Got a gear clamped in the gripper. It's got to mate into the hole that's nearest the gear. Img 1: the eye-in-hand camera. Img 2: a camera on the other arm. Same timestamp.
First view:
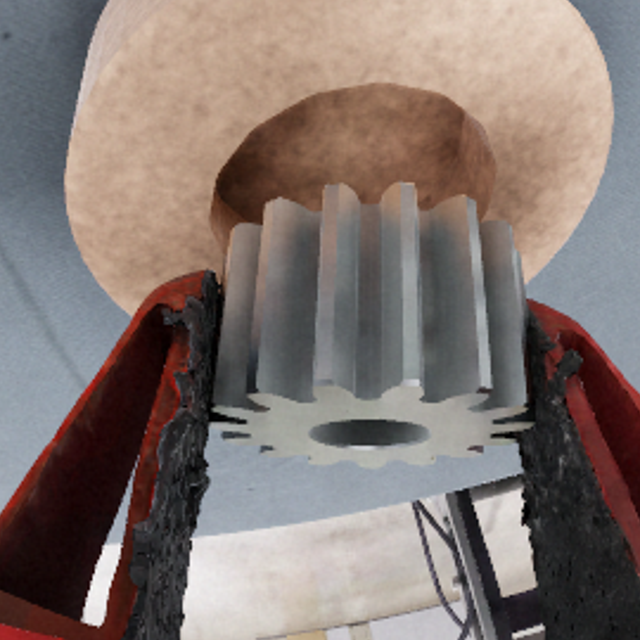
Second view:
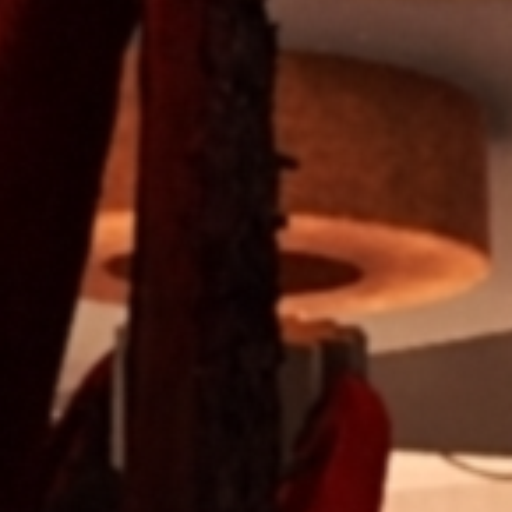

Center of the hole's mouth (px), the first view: (357, 207)
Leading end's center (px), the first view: (372, 264)
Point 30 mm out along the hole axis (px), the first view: (409, 370)
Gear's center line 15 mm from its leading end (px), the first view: (371, 361)
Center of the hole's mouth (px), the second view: (233, 273)
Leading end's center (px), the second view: (241, 328)
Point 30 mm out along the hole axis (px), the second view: (227, 441)
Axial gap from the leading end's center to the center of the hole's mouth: 9.6 mm
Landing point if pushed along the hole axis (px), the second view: (243, 275)
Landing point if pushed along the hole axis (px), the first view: (358, 218)
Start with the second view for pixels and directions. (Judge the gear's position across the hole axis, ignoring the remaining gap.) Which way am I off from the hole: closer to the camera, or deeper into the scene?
Deeper into the scene.
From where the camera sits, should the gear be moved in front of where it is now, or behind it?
in front
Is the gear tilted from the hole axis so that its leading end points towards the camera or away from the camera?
Towards
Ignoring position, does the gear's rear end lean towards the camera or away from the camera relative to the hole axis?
Away
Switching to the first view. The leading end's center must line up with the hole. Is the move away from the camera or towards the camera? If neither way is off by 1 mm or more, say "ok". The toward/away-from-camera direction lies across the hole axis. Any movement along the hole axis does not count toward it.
Towards
